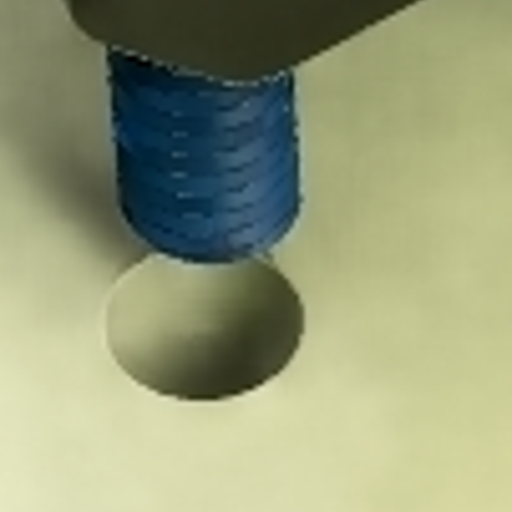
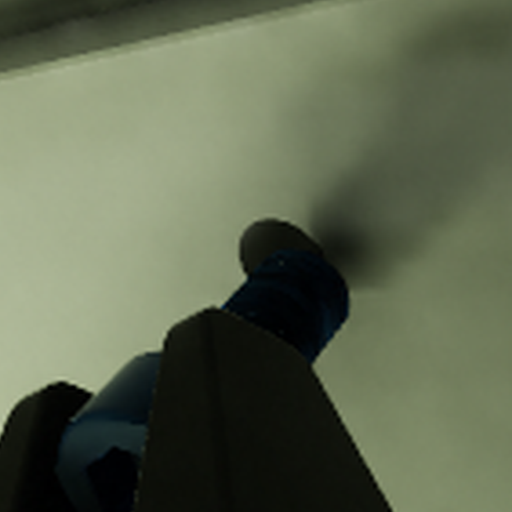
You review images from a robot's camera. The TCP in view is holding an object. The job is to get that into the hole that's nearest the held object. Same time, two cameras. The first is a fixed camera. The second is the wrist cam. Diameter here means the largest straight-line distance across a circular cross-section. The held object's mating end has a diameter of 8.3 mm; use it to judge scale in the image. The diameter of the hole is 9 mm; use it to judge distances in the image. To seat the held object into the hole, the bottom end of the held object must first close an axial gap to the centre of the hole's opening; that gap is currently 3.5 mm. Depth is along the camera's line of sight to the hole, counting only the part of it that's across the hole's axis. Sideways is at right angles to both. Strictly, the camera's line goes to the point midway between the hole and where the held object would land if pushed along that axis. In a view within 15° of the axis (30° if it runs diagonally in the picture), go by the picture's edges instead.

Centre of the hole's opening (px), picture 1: (203, 320)
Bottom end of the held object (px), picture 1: (210, 203)
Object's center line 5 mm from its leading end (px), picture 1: (205, 126)
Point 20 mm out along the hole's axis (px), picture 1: (194, 31)
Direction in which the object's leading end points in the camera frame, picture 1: [0.10, 0.65, 0.75]
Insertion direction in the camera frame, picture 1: [0.07, 0.59, 0.80]
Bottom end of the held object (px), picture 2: (305, 289)
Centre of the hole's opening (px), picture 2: (283, 266)
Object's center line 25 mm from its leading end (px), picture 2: (158, 467)
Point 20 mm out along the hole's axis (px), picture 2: (159, 399)
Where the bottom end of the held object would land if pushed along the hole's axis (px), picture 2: (323, 268)
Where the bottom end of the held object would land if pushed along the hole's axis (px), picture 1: (211, 251)

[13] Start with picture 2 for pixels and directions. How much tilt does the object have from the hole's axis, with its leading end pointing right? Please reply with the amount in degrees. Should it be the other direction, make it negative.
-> -1

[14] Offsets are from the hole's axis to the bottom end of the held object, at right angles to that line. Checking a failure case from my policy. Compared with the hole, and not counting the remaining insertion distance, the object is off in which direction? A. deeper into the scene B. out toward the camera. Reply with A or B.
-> B

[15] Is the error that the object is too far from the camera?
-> No

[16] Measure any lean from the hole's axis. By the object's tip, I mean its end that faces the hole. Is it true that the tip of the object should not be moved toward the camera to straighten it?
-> No

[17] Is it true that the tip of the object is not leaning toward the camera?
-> Yes

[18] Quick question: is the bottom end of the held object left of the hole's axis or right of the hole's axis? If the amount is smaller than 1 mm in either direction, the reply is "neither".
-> Right

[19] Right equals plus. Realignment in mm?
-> -3 mm

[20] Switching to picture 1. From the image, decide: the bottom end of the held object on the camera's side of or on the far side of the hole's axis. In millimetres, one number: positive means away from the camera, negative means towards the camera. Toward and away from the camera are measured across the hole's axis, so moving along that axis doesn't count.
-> 4
